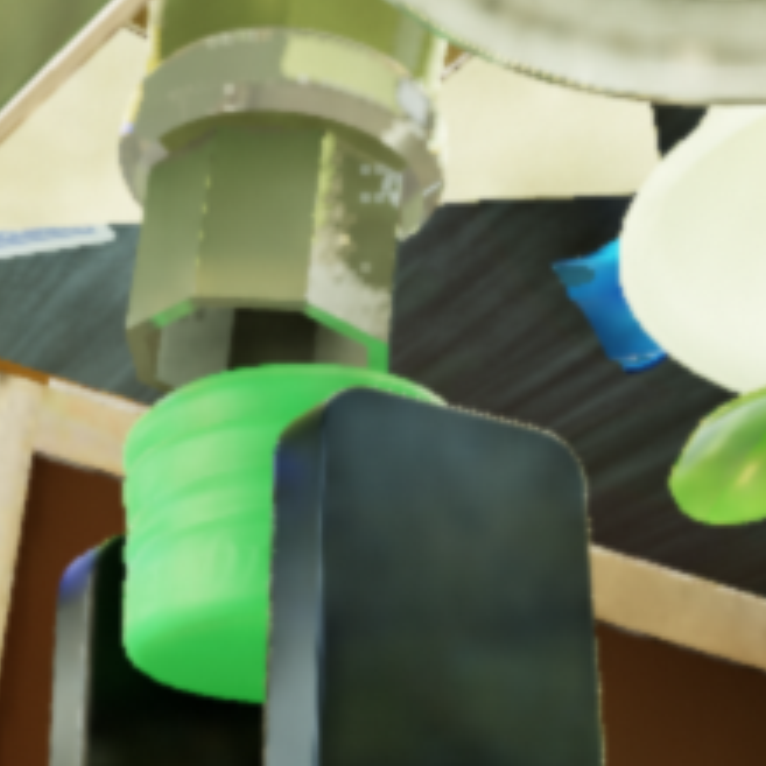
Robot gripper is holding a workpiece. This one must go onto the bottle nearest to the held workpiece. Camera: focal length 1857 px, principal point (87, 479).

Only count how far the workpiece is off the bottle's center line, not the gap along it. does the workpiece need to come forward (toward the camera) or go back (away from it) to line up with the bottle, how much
forward, 2 mm

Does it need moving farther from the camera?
No.

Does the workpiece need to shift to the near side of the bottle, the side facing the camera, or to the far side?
near

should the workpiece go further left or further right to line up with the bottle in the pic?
further left

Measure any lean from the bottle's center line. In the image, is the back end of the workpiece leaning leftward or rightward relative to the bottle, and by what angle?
Rightward, 6.5°

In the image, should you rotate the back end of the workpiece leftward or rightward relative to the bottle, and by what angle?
Leftward, 6.5°

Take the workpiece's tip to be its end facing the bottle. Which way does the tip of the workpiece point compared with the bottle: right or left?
Left

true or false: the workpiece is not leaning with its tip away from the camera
true

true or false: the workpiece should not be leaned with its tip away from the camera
false
